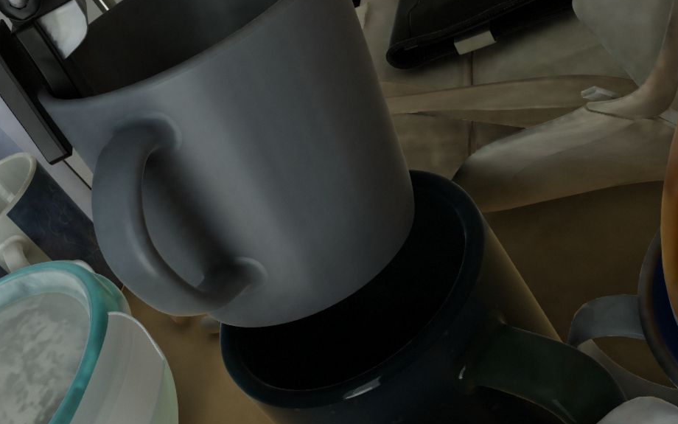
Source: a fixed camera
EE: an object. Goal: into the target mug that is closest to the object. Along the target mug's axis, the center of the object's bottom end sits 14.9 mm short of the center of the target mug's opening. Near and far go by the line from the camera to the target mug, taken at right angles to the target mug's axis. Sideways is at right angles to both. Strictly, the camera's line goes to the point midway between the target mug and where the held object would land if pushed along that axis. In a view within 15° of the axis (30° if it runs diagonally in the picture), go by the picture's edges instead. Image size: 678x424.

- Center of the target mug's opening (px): [339, 275]
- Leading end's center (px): [301, 244]
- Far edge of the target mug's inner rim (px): [293, 218]
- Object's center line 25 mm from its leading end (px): [268, 182]
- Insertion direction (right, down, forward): [0.55, 0.65, 0.53]
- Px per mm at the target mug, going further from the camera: 1.9
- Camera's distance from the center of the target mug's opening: 28.6 cm
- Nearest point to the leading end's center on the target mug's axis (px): [315, 245]
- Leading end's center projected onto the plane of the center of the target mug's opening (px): [325, 273]
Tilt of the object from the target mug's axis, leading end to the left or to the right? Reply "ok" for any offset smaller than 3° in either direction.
Left
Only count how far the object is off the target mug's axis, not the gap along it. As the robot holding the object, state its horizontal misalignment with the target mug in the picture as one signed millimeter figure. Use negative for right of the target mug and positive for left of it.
+3.2 mm
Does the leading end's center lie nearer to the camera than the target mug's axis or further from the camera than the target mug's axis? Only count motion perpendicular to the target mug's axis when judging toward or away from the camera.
Further
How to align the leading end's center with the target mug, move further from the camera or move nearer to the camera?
Nearer
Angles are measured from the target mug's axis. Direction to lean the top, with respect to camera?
Toward the camera.
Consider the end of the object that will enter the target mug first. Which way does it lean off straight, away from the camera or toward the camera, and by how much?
Toward the camera, 3°
